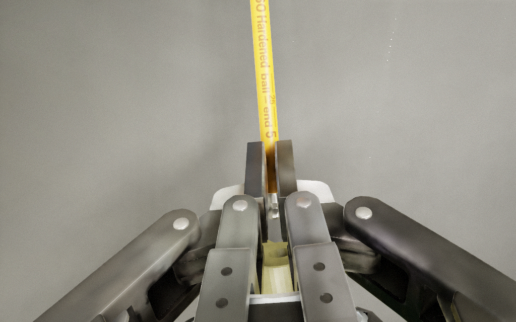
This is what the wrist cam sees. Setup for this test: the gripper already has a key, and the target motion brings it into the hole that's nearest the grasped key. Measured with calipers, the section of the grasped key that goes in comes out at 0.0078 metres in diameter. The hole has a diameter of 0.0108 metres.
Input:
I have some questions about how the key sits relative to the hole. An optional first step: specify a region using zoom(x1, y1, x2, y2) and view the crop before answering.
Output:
zoom(210, 150, 350, 290)
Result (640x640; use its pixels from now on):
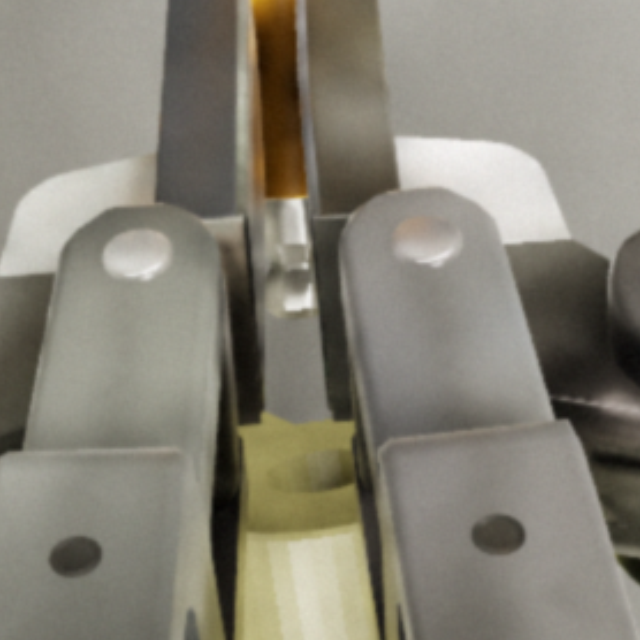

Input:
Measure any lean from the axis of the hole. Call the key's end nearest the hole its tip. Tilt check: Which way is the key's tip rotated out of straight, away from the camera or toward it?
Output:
The tip is rotated 6° toward the camera.

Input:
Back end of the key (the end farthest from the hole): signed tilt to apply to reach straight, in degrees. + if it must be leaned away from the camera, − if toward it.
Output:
-6°

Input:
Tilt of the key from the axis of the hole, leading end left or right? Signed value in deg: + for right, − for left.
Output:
-5

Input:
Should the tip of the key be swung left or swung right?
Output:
It should be swung right.

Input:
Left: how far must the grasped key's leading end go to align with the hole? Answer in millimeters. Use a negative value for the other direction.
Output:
0

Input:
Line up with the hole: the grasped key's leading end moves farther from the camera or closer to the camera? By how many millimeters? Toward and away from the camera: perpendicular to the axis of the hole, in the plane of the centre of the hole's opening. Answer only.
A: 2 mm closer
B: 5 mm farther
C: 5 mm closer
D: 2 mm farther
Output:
D

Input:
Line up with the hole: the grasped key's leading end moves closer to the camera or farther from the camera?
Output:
farther
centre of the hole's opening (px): (320, 470)
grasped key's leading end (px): (299, 315)
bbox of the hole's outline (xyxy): [264, 449, 376, 493]
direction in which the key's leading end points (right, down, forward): [0.08, 1.00, 0.03]
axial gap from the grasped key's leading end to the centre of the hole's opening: 16 mm
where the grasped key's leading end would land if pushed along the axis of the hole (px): (325, 477)
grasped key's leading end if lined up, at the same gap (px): (294, 309)
